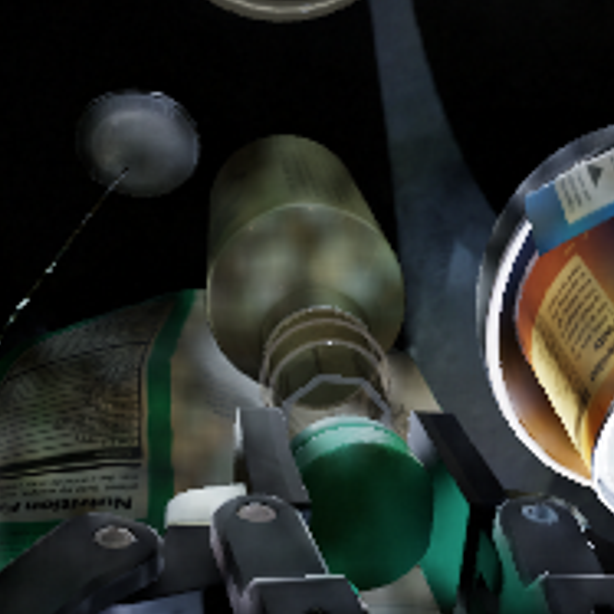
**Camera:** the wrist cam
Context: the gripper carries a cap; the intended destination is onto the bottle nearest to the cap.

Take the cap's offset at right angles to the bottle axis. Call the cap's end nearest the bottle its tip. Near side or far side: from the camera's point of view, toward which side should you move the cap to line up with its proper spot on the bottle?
Near side
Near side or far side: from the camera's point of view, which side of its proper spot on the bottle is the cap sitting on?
Far side
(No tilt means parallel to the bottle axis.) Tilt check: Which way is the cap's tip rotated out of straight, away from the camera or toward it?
The tip is rotated 10° away from the camera.
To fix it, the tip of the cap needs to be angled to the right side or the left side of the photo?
It needs to be angled to the right side.
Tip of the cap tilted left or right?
Left
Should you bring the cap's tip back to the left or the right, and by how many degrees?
The right, 6°
